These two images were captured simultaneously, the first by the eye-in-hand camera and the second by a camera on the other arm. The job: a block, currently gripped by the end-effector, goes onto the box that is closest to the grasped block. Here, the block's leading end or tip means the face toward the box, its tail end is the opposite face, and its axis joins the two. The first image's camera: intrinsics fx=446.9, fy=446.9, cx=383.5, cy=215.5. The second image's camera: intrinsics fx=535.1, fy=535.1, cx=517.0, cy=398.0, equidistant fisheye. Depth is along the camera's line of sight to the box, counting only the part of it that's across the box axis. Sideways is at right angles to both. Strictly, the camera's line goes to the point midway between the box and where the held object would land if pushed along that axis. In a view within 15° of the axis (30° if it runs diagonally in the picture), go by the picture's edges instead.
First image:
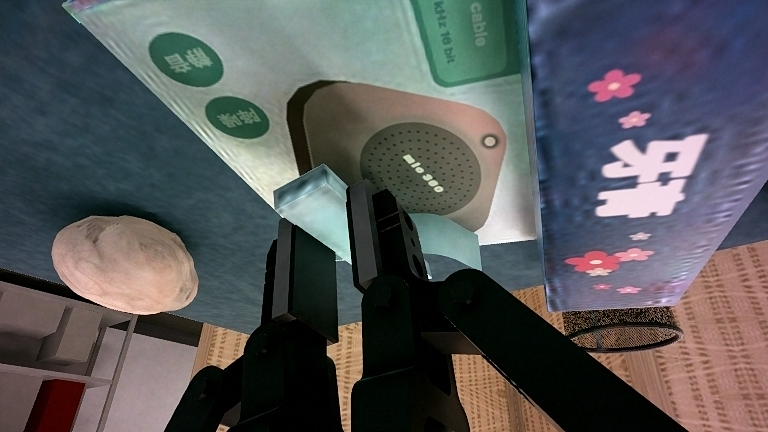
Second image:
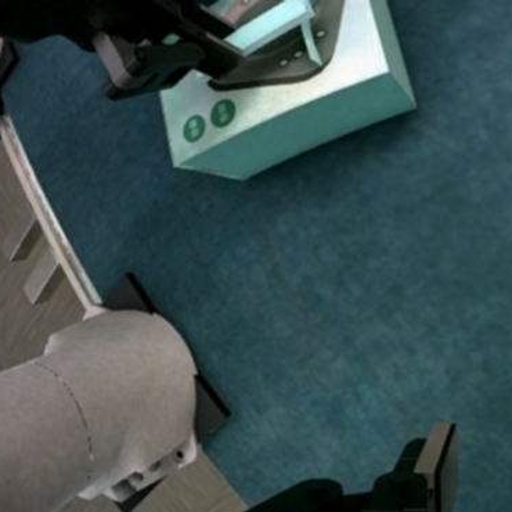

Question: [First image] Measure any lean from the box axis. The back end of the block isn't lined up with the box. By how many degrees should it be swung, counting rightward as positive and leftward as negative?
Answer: -12°
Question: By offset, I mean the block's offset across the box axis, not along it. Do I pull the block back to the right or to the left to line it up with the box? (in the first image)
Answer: right
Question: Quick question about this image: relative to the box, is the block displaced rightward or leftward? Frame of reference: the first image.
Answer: It's displaced leftward.
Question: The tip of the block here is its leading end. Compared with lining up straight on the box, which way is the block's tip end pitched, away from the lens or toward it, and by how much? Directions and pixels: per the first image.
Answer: Away from the lens, 5°
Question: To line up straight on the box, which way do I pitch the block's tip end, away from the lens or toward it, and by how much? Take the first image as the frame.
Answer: Toward the lens, 5°
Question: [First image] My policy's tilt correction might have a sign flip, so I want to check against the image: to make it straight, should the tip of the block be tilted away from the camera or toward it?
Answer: The tip should be tilted toward the camera.
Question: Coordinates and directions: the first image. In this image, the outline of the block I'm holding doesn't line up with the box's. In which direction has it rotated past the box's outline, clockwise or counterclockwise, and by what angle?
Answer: Counterclockwise, 9°.
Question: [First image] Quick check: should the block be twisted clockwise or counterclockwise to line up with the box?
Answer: clockwise
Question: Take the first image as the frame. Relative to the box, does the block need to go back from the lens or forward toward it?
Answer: Forward toward the lens, 11.0 mm.
